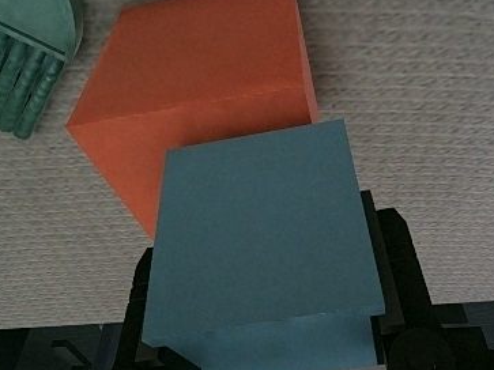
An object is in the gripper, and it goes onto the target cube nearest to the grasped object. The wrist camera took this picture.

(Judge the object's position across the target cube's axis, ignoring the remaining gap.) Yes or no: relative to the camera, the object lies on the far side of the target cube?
No

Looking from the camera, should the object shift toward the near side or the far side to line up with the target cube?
Far side

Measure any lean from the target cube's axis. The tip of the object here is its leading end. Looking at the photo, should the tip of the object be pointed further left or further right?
It should be pointed further right.

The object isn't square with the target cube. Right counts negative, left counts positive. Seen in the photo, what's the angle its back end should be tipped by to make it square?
2°

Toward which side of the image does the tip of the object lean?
Left

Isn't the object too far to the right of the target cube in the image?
Yes

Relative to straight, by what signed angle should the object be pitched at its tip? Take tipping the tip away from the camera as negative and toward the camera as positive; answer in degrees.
-5°

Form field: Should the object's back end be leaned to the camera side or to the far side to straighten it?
The back end should be leaned 5° to the camera side.

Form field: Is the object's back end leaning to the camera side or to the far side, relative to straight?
The back end leans 5° to the far side.
